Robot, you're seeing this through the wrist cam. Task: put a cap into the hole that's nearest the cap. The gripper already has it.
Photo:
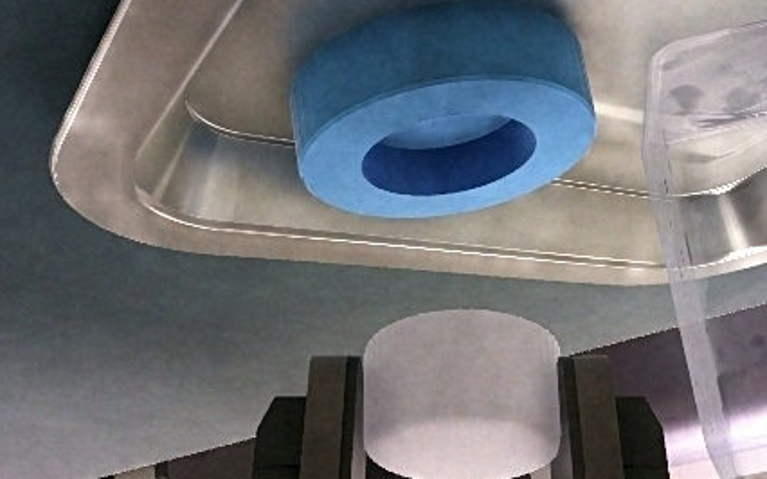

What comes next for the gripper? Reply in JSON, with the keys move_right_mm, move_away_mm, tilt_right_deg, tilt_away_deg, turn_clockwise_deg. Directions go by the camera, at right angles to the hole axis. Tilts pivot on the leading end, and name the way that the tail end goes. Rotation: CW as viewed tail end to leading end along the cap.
{"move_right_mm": 3.1, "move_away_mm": 12.1, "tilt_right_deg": 8, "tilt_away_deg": 12, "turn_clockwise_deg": 0}
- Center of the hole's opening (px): [449, 158]
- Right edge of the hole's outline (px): [536, 143]
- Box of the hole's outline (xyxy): [361, 113, 536, 195]
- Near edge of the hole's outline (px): [443, 116]
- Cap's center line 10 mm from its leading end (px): [462, 416]
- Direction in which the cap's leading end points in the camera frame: [-0.01, -0.90, 0.44]
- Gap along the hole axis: 38 mm
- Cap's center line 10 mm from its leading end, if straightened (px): [472, 419]
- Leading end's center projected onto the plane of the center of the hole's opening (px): [425, 128]
